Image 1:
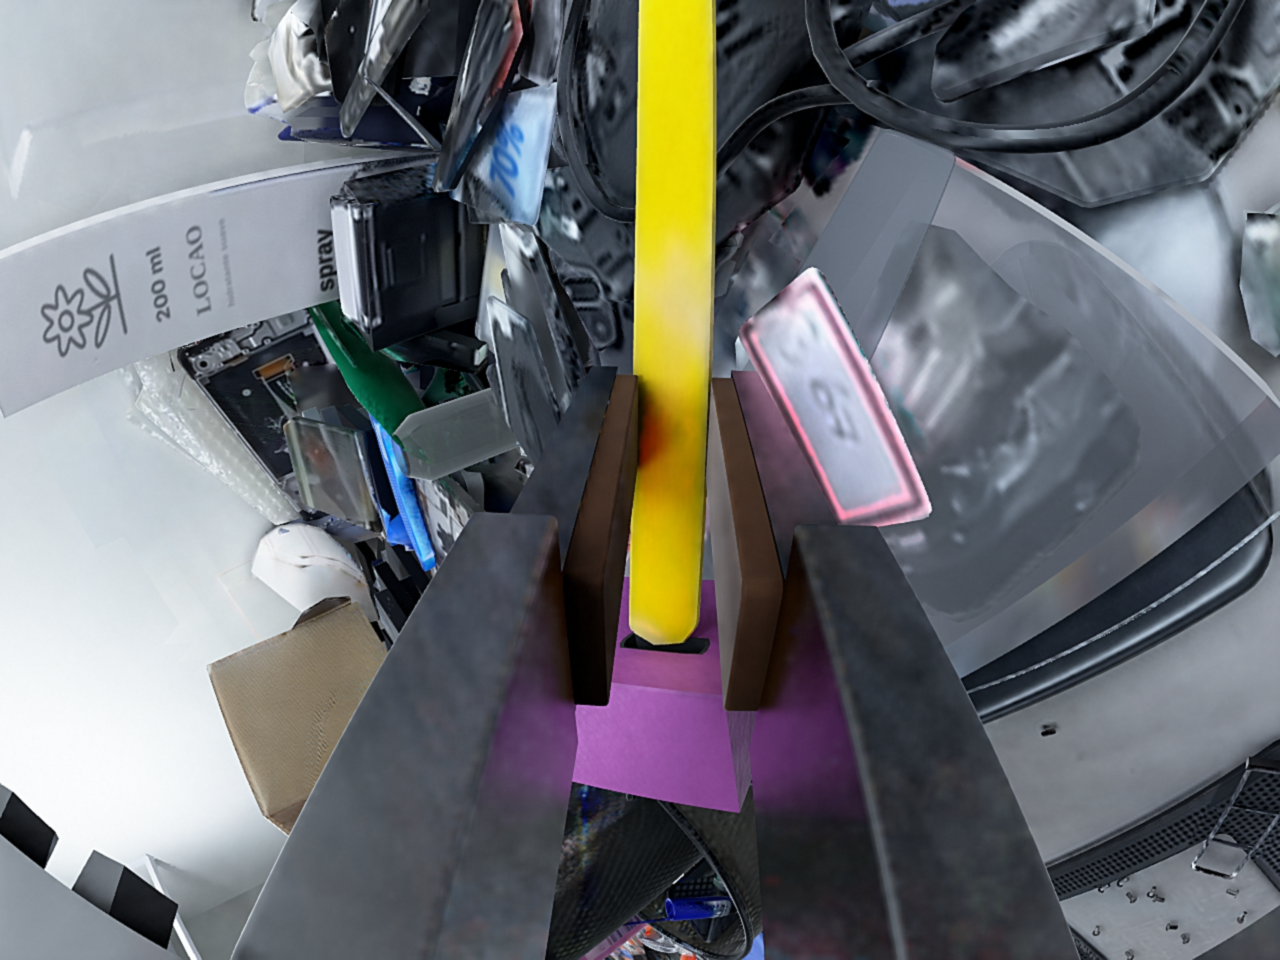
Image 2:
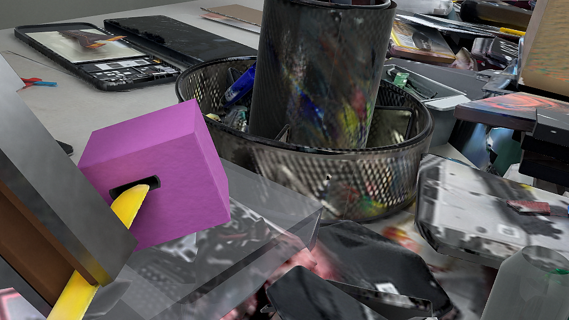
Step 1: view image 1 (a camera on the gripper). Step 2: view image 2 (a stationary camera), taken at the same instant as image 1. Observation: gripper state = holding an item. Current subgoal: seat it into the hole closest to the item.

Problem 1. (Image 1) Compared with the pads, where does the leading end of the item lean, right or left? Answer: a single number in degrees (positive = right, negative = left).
0
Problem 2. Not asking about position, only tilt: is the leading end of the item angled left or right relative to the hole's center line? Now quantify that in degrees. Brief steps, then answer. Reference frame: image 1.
Leading end at [661, 645]
50 mm back along its center line: [668, 357]
If it were straight, that would be at [602, 358]
The difference has a component of 63.5 px right
At about 7.06 px/mm, that's 63.5 / 7.06 = 9.0 mm
Its back end leans asin(9.0 / 50) = 10° that way, so its leading end points left
Final answer: 10 deg left
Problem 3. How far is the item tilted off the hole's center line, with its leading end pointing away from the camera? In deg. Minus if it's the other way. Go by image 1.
5
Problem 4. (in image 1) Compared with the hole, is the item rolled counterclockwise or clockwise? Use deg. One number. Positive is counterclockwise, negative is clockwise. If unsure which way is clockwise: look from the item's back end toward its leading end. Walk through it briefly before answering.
Across its leading end, its midline runs from [639, 641] to [683, 648]
Matched to the hole, that would run from [640, 639] to [682, 650]
So it's rolled about 8° counterclockwise
Final answer: 8
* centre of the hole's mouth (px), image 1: [664, 643]
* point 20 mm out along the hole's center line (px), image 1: [643, 542]
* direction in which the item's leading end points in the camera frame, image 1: [-0.01, 0.91, 0.40]
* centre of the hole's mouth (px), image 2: [135, 188]
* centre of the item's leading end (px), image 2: [136, 186]
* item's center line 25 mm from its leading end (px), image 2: [109, 235]
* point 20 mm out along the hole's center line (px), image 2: [127, 222]
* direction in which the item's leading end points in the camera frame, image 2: [0.07, -0.50, 0.86]
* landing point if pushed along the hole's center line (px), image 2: [136, 186]
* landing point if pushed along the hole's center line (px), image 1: [660, 644]
